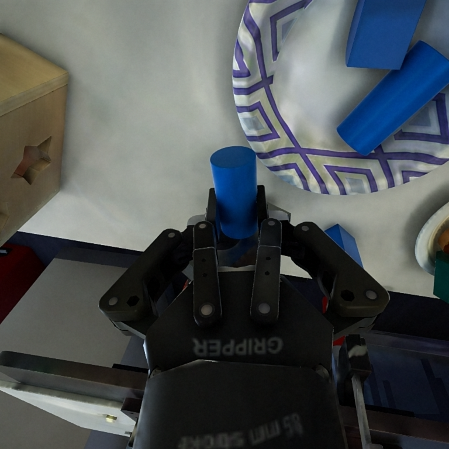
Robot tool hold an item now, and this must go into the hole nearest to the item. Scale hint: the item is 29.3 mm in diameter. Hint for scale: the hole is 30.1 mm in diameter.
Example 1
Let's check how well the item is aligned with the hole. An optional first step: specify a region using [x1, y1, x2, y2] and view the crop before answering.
[180, 110, 330, 260]
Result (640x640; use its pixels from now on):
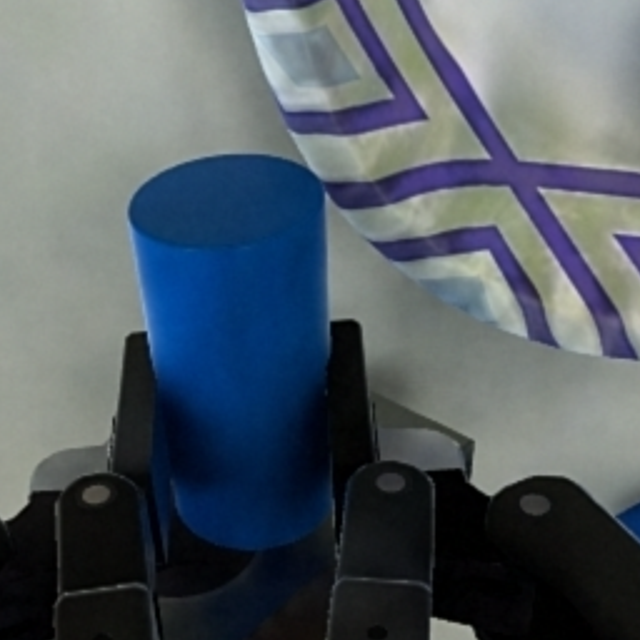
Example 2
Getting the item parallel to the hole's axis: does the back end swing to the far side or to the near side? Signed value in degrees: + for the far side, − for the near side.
-1
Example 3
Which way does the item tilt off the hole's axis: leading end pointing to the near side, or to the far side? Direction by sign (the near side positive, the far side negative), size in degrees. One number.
1
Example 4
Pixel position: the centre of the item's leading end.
(255, 494)
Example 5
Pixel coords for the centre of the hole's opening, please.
(180, 537)
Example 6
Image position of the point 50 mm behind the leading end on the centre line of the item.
(231, 256)
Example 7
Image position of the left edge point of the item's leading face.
(176, 504)
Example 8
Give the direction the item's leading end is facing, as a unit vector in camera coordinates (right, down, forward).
[0.11, 0.74, 0.67]
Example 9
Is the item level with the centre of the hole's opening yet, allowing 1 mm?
no
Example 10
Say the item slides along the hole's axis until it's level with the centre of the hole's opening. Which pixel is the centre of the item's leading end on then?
(258, 530)
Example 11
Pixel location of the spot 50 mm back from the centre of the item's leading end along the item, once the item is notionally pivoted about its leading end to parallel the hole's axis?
(236, 259)
